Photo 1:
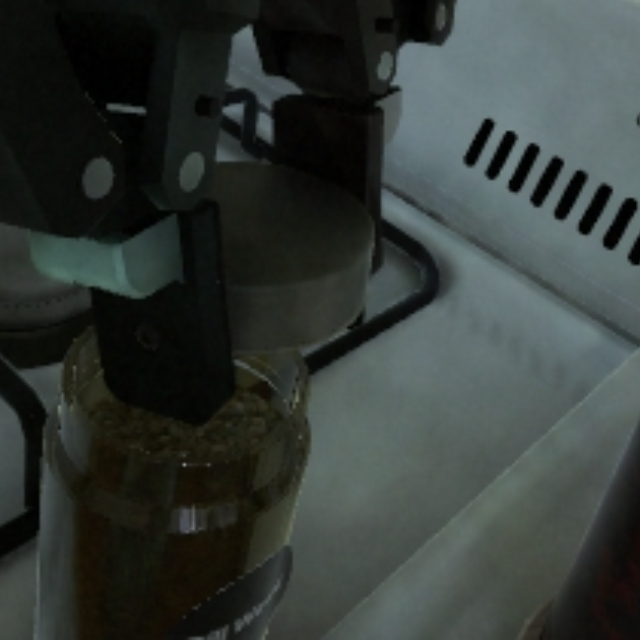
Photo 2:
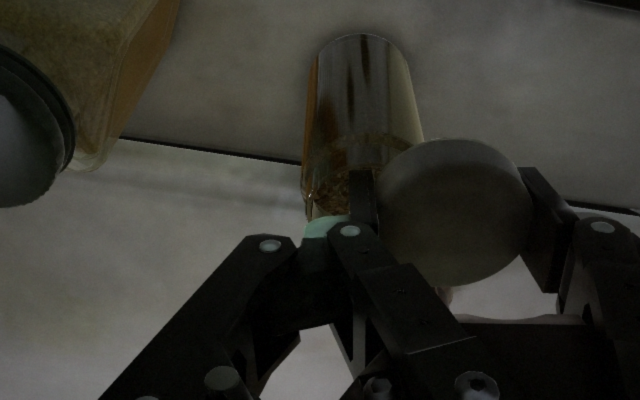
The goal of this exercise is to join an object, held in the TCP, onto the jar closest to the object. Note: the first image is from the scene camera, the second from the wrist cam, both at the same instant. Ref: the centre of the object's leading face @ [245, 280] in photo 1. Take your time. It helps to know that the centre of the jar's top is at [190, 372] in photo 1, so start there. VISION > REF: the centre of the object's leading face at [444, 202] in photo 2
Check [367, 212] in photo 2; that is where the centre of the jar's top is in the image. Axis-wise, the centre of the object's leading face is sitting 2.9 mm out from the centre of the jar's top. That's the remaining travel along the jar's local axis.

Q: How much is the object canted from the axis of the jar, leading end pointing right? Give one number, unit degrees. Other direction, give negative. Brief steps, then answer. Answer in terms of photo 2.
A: Leading end at [444, 202]
10 mm back along its center line: [450, 223]
If it were straight, that would be at [449, 226]
The difference has a component of 0.9 px right
At about 3.61 px/mm, that's 0.9 / 3.61 = 0.2 mm
Its tail end leans asin(0.2 / 10) = 1° that way, so its leading end points left
Final answer: -1
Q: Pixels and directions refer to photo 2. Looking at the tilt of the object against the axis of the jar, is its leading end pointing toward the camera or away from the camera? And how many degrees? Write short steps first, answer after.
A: If it were straight, the object would be seen about 43° from end-on
It's seen about 37° from end-on
Its tail end leans 43 - 37 = 6° toward the camera, so its leading end points away from the camera
Final answer: away, 6°
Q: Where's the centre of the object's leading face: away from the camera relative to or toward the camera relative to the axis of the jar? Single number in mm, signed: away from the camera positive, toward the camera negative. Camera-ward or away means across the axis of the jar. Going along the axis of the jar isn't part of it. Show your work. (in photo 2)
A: Photo 2: leading end at [444, 202], jar at [367, 212]
Photo 1: leading end at [245, 280], jar at [190, 372]
Let g be the gap along the axis, d the offset away from photo 2's camera, and s the offset to the right in photo 2
s ≈ 23.4 mm
In photo 2 it looks -1.4 mm out along the axis: 0.68 g + 0.73 d - 0.08 s = -1.4
In photo 1 it looks 17.3 mm out along the axis: 0.74 g - 0.27 d + 0.62 s = 17.3
Solving: g = 3.0 mm, d = -2.1 mm
Final answer: -2.1
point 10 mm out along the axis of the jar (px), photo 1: [197, 324]
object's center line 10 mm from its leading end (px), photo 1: [248, 233]
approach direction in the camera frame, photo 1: [-0.24, 0.84, 0.49]
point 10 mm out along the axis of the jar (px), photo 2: [369, 235]
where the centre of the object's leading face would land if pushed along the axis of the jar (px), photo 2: [442, 196]
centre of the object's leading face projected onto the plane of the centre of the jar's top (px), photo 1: [243, 293]
